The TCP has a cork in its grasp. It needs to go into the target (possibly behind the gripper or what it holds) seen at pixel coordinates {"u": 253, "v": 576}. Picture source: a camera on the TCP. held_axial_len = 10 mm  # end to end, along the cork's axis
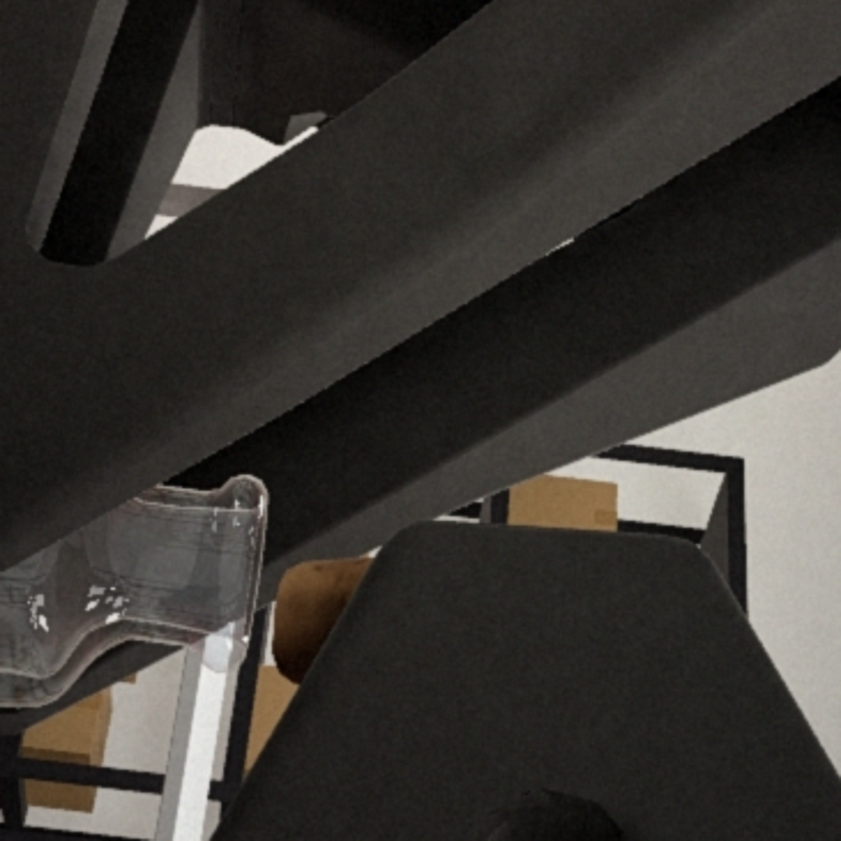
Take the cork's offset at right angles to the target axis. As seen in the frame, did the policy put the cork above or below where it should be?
Below
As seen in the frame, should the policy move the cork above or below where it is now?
Above
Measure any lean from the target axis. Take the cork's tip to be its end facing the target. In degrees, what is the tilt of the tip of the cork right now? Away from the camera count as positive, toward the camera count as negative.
+14.0°
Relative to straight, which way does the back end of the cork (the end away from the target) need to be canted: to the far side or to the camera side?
Far side
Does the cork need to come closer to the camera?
No.
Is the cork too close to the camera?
Yes.
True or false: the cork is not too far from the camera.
True
